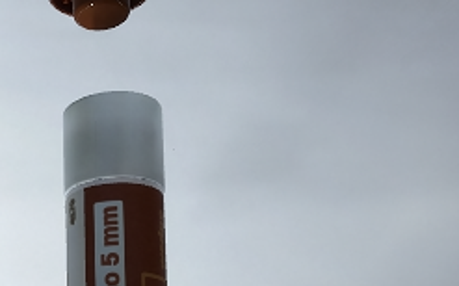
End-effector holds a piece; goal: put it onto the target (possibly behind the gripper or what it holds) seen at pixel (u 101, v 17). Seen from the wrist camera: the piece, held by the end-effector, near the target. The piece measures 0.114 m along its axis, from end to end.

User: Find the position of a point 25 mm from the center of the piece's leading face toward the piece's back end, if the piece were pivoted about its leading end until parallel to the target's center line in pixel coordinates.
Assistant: (117, 243)
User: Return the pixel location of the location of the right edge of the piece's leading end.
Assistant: (162, 108)
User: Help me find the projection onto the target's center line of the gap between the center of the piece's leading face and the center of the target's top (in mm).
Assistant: 15 mm
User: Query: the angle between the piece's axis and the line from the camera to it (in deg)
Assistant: 65°
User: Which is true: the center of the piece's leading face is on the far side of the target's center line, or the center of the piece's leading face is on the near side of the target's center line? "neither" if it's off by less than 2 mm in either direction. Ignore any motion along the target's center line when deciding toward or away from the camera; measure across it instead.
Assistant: Far side
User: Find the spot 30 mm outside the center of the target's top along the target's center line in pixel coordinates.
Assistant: (108, 175)
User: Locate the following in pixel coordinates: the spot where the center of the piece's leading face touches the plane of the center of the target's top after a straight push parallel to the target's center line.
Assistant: (108, 40)
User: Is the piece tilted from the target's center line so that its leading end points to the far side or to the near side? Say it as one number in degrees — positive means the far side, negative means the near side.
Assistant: -1
